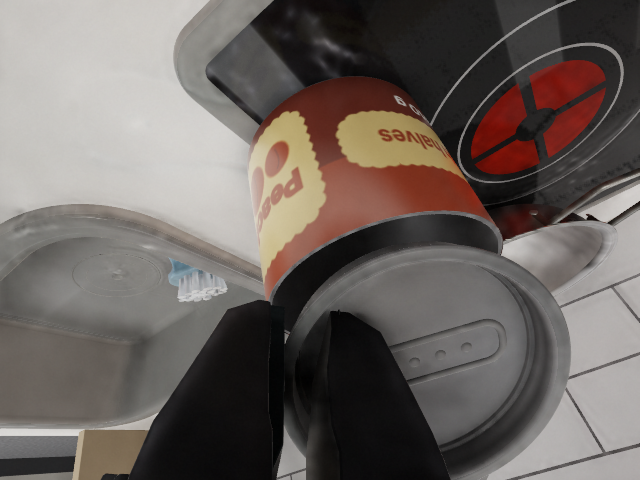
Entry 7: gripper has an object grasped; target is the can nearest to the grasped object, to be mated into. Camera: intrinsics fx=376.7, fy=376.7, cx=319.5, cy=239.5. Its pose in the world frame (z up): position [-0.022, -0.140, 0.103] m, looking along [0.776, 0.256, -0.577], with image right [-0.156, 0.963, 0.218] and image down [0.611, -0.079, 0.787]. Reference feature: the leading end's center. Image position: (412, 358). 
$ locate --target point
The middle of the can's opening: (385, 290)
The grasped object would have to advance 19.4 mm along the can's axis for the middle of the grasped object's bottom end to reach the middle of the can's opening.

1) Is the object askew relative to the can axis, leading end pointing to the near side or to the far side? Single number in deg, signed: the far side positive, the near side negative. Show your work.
If it were straight, the object would be seen about 75° from end-on
It's seen about 39° from end-on
Its tail end leans 75 - 39 = 36° to the near side, so its leading end points to the far side
Final answer: 36
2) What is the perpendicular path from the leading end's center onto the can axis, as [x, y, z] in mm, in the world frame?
[-0.4, -0.7, 0.0]
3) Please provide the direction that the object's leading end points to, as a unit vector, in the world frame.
[0.56, 0.21, -0.81]
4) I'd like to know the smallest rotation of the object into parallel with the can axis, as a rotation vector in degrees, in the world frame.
[-13, 34, 0]
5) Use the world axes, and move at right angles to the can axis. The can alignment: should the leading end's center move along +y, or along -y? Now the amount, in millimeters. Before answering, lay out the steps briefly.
Move right ≈ -0.4 mm, along [-0.45, 0.89, 0.00]
Move to the far side ≈ -0.6 mm, along [0.89, 0.45, 0.00]
y: -0.4 × 0.89 + -0.6 × 0.45 = -0.6 mm
Final answer: -y, 0.6 mm
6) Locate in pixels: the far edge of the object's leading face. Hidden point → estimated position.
(450, 444)
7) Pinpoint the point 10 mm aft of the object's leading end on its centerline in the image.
(425, 385)
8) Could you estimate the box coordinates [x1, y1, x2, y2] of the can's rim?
[271, 214, 497, 339]
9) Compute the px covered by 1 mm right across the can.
3.7
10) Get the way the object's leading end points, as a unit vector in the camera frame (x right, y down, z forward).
[-0.06, -0.31, 0.95]
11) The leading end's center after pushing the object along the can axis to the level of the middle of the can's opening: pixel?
(387, 290)
